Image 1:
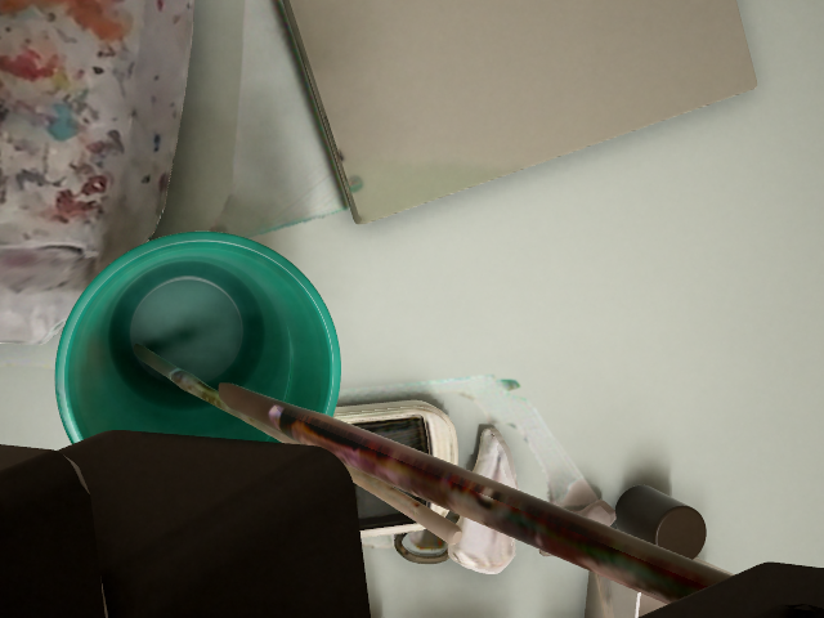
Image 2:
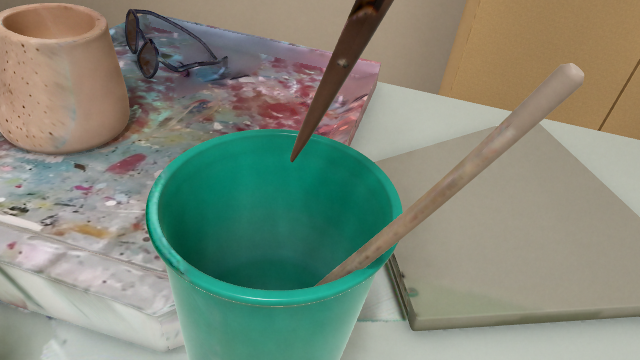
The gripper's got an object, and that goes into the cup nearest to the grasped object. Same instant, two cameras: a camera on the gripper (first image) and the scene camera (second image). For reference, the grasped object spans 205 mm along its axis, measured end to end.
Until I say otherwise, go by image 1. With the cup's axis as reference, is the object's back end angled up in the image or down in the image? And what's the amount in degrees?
Down, 1°
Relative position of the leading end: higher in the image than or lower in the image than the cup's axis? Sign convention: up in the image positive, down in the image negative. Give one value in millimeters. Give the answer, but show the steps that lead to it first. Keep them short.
Leading end at (221, 391), cup at (203, 375)
Gap along the axis ≈ 17.8 mm
Pushed straight in, it lands at (217, 382)
Its miss has a component of 7.5 px down in the image
Scale that way ≈ 3.22 px/mm
Offset = 7.5 / 3.22 = 2.3 mm
Answer: -2.3
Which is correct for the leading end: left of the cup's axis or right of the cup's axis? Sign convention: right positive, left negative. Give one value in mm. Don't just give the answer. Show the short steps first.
Leading end at (221, 391), cup at (203, 375)
Gap along the axis ≈ 17.8 mm
Pushed straight in, it lands at (217, 382)
Its miss has a component of 13.7 px right
Scale that way ≈ 3.34 px/mm
Offset = 13.7 / 3.34 = 4.1 mm
Answer: 4.1
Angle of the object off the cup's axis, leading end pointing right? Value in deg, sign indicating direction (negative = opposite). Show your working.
Leading end at (221, 391)
50 mm back along its center line: (300, 424)
If it were straight, that would be at (234, 427)
The difference has a component of 66.7 px right
At about 4.28 px/mm, that's 66.7 / 4.28 = 15.6 mm
Its back end leans asin(15.6 / 50) = 18° that way, so its leading end points left
Answer: -18
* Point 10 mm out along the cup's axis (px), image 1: (205, 380)
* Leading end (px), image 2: (292, 157)
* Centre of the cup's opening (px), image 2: (279, 194)
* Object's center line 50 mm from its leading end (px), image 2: (369, 10)
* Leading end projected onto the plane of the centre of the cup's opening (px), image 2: (288, 200)
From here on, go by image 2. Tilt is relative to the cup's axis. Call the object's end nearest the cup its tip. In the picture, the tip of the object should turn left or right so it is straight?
right
